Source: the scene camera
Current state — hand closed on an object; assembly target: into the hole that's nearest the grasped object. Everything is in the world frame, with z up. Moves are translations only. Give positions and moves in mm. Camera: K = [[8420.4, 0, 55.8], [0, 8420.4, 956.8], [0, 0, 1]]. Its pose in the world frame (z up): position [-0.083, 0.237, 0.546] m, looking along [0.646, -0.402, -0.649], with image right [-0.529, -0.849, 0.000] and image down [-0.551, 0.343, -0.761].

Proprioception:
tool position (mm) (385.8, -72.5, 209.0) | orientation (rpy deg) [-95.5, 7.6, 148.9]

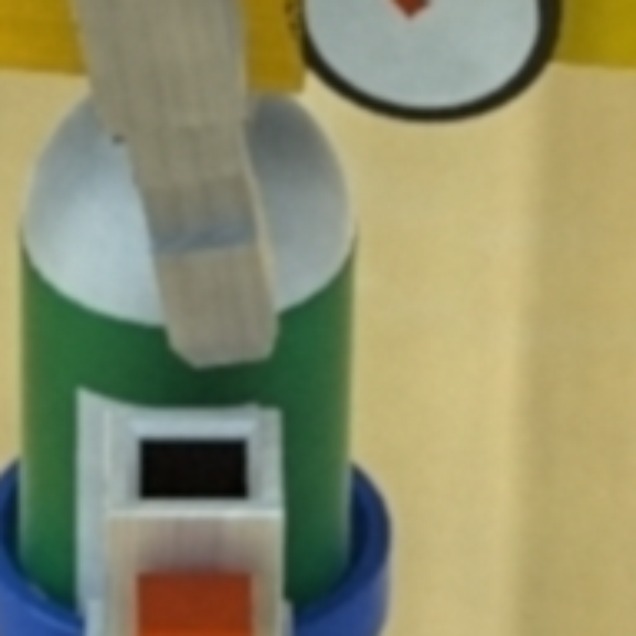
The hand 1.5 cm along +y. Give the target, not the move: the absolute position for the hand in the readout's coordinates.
(385.8, -57.5, 209.0)
